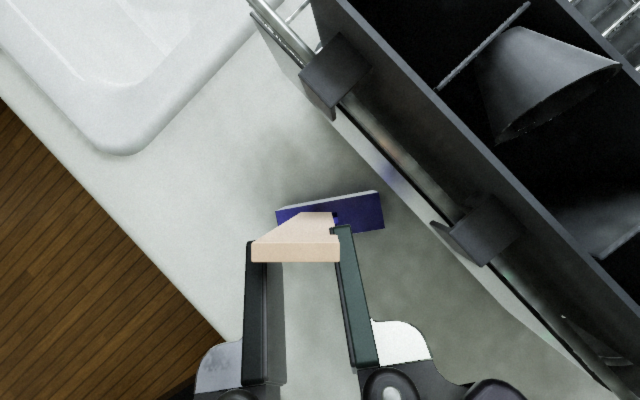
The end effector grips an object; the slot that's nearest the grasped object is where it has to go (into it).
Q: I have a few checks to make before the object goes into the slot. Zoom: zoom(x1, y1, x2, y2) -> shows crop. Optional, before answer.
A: zoom(260, 160, 360, 260)
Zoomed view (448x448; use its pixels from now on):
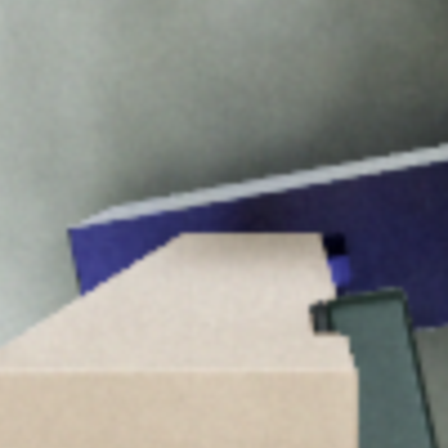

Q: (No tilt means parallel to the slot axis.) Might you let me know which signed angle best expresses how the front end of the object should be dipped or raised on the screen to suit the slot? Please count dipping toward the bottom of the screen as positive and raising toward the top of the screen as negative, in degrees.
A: -3°

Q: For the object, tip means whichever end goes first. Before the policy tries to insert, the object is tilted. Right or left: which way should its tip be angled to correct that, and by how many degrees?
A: Right, 3 degrees

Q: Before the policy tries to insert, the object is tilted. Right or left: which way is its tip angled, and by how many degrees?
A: Left, 3 degrees

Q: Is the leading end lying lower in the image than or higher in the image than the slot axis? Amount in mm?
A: 4.8 mm higher

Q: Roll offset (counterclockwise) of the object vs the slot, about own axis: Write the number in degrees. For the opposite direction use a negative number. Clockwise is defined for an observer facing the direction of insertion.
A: -10

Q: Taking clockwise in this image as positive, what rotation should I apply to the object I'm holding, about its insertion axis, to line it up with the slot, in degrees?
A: -10°

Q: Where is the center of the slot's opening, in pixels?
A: [272, 271]

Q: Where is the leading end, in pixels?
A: [251, 248]

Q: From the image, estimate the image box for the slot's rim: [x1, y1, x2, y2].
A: [193, 232, 352, 308]

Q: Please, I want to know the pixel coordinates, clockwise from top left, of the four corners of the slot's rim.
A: [193, 259], [343, 232], [352, 282], [202, 308]

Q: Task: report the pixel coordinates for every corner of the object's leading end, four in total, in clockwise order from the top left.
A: [182, 233], [319, 232], [320, 263], [182, 264]

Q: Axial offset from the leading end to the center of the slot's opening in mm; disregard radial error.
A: Hard to tell from nearly end-on: about 0 to 17 mm. A side view would help.

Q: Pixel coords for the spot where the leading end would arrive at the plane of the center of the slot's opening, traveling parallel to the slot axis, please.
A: [255, 242]

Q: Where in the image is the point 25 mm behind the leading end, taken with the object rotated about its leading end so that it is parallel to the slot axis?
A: [233, 271]
